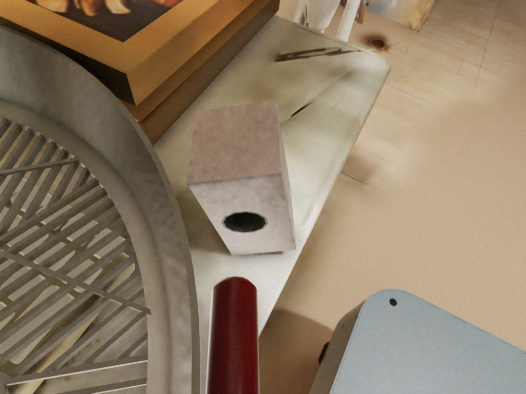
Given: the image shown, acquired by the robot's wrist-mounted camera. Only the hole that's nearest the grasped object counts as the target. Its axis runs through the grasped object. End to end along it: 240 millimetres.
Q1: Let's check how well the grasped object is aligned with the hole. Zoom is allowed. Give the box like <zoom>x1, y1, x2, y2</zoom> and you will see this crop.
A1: <zoom>90, 124, 360, 394</zoom>
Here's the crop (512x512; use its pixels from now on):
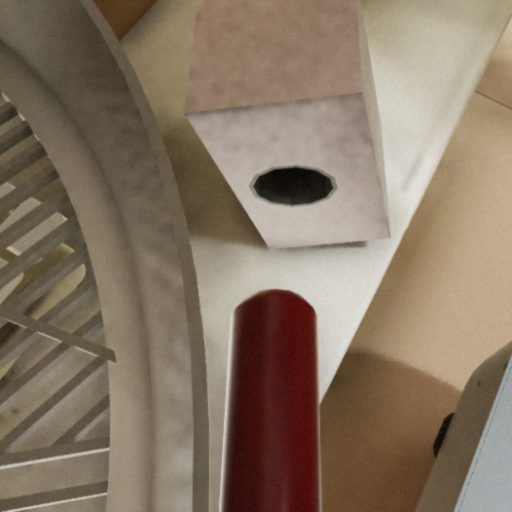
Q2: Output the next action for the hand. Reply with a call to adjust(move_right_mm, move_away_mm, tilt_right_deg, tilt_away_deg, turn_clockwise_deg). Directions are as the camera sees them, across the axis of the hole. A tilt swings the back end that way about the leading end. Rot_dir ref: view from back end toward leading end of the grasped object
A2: adjust(4.5, -1.6, 0, 3, 0)
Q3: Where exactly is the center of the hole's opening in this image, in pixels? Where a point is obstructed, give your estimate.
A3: (293, 187)
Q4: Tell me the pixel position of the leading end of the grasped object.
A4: (274, 299)
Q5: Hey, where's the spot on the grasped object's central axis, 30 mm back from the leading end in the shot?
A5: (272, 432)
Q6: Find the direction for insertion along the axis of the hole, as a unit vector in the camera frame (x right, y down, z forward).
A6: [-0.03, -0.84, 0.54]
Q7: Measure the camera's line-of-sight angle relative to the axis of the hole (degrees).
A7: 61.9°
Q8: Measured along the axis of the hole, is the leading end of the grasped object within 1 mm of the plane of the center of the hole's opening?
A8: No
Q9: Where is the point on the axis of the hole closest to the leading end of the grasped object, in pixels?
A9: (292, 297)
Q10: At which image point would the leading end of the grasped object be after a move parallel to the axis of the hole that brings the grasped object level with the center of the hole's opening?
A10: (276, 189)
